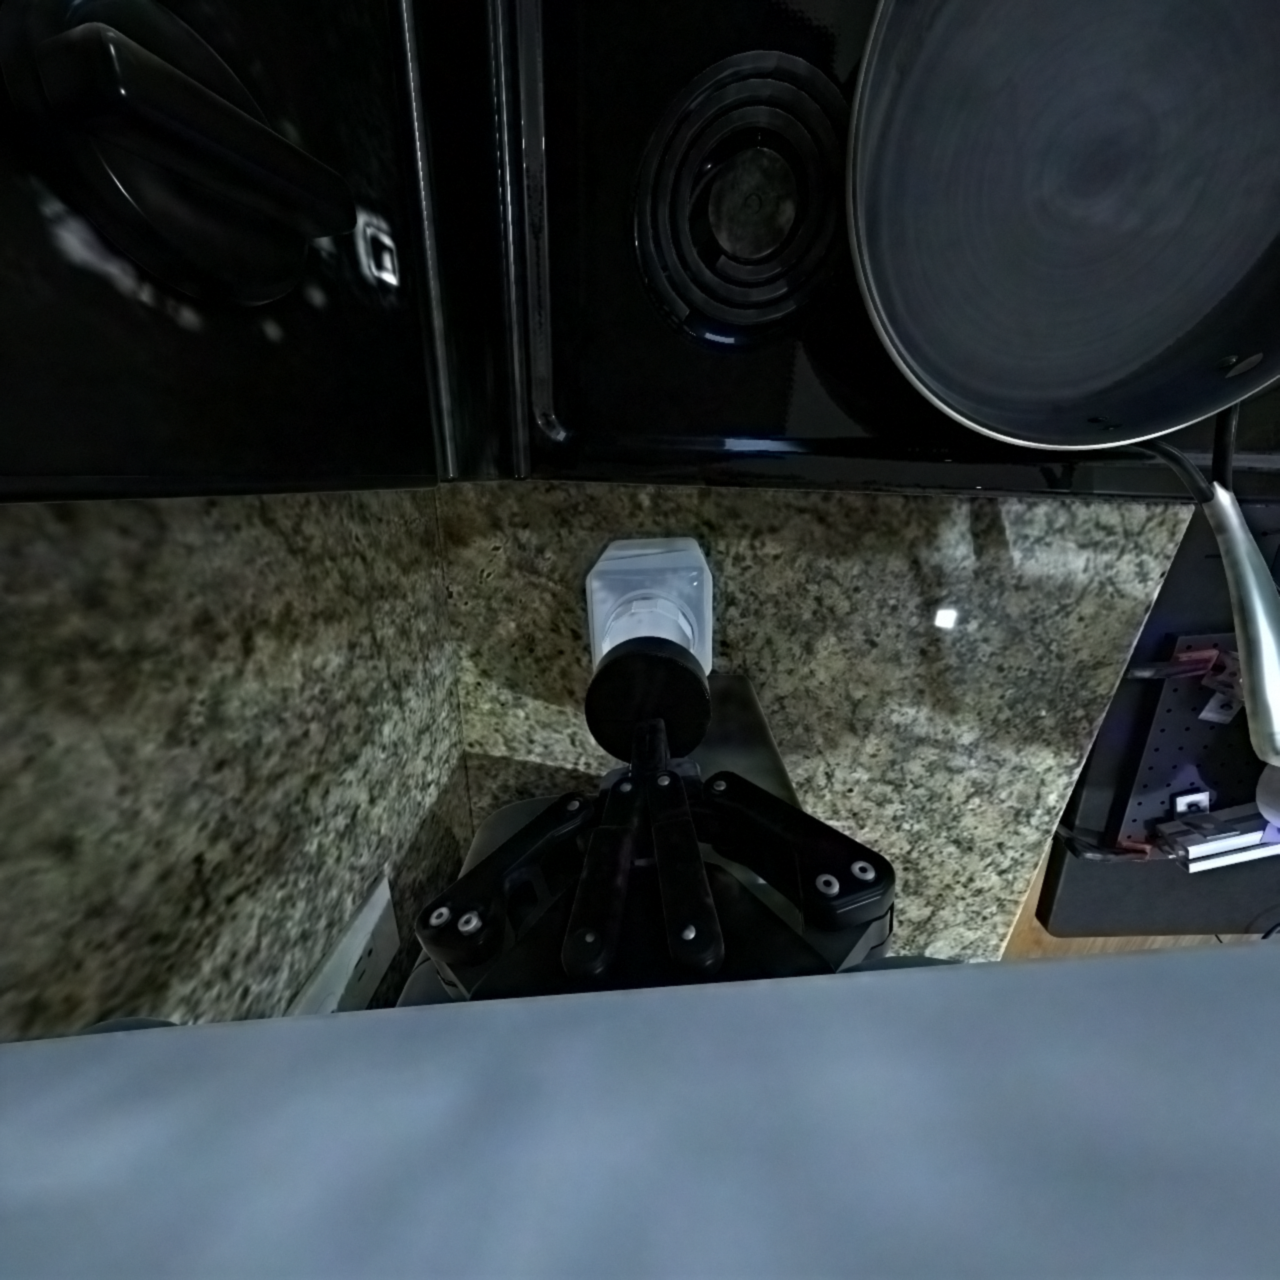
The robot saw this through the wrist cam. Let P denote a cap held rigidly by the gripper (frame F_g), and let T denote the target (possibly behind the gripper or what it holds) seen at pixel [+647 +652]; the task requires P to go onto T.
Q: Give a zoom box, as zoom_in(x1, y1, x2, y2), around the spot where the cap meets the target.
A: zoom_in(530, 560, 740, 770)
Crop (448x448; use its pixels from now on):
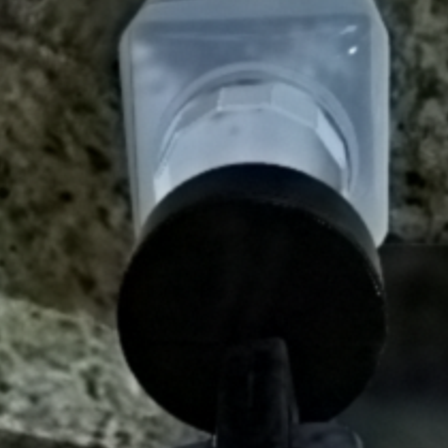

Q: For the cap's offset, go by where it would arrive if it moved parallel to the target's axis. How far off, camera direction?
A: 7.0 mm too far from the camera.

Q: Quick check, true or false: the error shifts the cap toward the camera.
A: False
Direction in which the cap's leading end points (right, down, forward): [0.07, -0.34, 0.94]
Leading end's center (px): [255, 279]

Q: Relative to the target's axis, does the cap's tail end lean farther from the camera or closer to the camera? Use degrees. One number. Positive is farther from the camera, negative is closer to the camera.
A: -0.1
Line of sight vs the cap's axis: 26.4 deg

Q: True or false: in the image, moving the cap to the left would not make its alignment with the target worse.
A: True
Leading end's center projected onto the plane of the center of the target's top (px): [259, 223]

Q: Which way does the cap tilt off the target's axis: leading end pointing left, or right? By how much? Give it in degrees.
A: 0.9 deg right
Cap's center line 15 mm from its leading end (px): [251, 311]
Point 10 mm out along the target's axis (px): [249, 212]
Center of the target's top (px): [251, 196]
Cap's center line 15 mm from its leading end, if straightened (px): [252, 311]
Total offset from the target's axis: 7.5 mm
